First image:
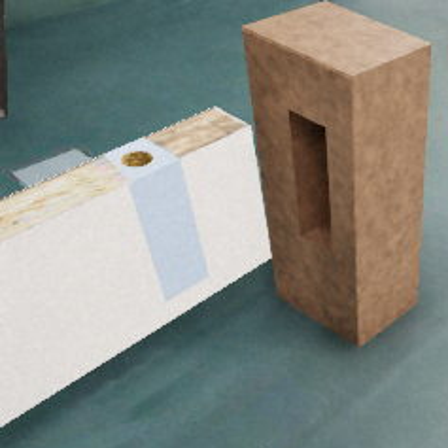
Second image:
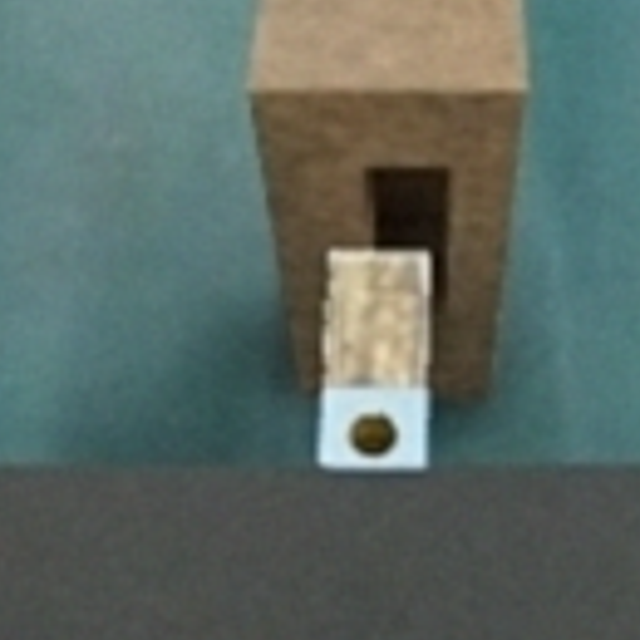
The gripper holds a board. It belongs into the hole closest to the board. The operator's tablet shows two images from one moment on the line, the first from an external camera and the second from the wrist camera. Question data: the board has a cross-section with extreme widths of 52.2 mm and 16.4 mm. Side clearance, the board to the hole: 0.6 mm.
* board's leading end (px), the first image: [245, 187]
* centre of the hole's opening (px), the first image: [311, 186]
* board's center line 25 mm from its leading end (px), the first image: [183, 219]
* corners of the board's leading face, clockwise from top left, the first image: [214, 106], [250, 125], [271, 257], [240, 238]
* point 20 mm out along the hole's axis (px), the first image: [270, 208]
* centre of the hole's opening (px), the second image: [408, 246]
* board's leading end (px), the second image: [379, 327]
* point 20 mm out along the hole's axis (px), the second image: [406, 327]
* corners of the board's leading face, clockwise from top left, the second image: [331, 253], [426, 255], [418, 388], [341, 386]
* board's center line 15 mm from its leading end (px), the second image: [377, 397]
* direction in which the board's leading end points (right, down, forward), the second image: [0.02, -0.90, 0.44]
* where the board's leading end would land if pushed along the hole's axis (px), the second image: [383, 222]
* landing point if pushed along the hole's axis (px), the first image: [300, 160]

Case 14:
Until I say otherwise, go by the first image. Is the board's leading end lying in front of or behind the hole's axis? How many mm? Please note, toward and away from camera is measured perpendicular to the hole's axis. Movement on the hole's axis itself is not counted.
1.4 mm in front

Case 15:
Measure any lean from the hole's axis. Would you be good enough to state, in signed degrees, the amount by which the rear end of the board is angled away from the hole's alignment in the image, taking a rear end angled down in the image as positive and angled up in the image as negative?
+2°

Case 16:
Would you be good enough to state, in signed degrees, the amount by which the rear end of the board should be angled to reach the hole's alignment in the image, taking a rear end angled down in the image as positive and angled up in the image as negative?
-2°

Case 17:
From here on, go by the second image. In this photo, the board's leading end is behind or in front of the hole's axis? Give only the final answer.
in front

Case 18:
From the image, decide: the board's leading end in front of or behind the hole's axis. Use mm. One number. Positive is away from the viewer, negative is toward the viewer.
-8.4

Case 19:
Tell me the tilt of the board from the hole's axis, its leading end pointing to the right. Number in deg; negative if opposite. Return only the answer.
0
